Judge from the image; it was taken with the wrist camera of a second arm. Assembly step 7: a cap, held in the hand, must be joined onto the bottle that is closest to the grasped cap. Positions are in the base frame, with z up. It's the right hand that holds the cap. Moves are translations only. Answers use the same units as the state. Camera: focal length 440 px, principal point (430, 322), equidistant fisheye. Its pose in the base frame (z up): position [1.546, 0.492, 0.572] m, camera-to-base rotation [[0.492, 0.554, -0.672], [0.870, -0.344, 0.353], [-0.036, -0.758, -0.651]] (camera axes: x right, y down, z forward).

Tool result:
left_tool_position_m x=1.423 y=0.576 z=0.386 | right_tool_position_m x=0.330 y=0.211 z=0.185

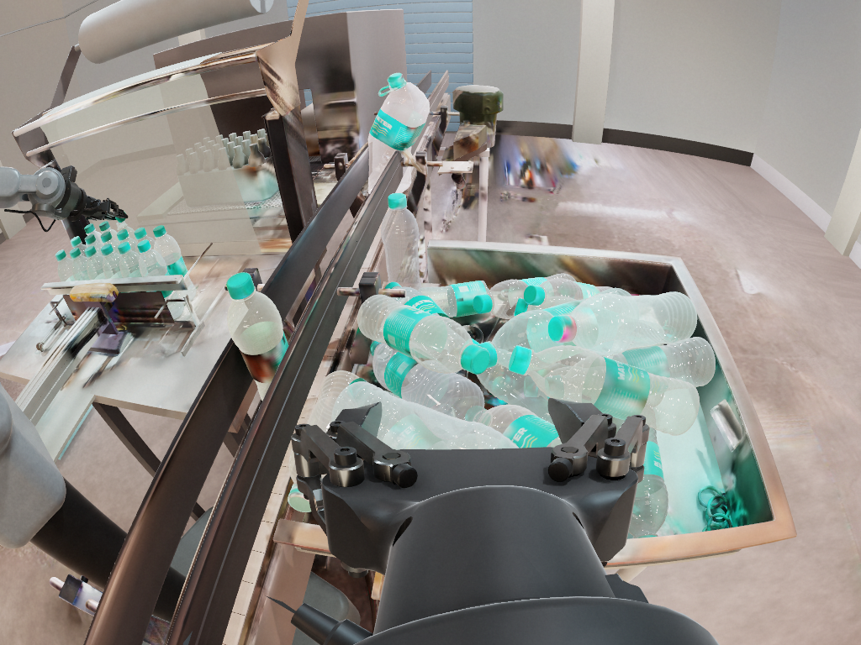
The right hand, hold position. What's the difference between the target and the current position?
x=0.000 y=0.000 z=0.000
